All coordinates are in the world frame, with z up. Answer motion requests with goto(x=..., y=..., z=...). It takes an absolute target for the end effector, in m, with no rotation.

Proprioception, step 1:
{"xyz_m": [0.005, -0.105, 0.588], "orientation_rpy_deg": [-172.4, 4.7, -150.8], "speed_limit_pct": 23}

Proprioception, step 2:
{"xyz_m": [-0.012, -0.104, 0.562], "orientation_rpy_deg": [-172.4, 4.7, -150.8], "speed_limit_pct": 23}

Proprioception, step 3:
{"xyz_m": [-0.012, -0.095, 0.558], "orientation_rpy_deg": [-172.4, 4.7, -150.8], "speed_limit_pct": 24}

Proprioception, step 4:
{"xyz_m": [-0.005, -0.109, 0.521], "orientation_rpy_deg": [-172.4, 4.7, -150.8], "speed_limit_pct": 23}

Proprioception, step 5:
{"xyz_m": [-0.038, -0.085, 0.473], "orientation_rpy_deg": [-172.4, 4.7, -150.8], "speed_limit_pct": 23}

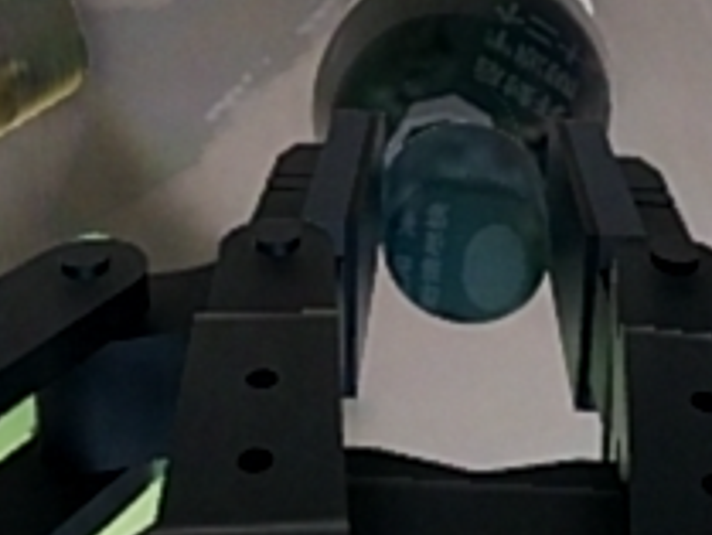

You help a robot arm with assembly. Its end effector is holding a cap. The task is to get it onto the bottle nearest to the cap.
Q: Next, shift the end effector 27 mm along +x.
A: goto(x=-0.011, y=-0.085, z=0.473)
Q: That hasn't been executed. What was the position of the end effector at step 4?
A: [-0.005, -0.109, 0.521]
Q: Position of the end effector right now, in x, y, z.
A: [-0.038, -0.085, 0.473]
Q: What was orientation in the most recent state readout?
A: [-172.4, 4.7, -150.8]
